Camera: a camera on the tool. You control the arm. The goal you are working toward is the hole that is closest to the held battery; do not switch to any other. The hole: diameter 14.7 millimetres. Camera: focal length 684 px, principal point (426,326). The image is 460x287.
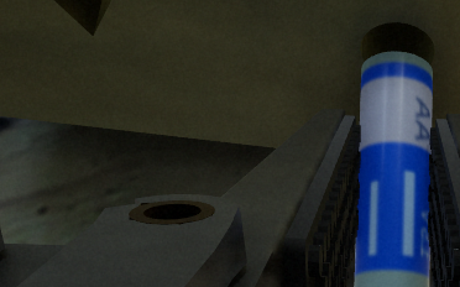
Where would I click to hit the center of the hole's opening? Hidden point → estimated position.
(397,51)
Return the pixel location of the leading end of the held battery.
(397,69)
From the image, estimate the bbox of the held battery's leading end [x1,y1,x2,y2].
[361, 49, 432, 86]
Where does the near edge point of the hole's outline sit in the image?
(398,22)
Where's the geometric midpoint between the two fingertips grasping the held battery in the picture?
(394,173)
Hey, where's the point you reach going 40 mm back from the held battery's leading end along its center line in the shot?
(392,268)
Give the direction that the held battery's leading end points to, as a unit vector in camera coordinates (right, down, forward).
[0.02, -0.99, 0.15]
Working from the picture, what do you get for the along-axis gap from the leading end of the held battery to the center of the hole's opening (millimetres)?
4.0 mm
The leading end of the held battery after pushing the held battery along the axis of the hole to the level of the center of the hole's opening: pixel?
(397,52)
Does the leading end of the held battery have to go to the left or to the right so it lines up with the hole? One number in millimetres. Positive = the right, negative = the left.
0.0
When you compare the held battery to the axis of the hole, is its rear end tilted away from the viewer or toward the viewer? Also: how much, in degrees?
away, 12°
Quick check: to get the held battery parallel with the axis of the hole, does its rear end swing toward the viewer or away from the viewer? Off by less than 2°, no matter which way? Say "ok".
toward
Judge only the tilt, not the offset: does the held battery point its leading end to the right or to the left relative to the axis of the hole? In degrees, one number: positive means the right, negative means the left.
-1
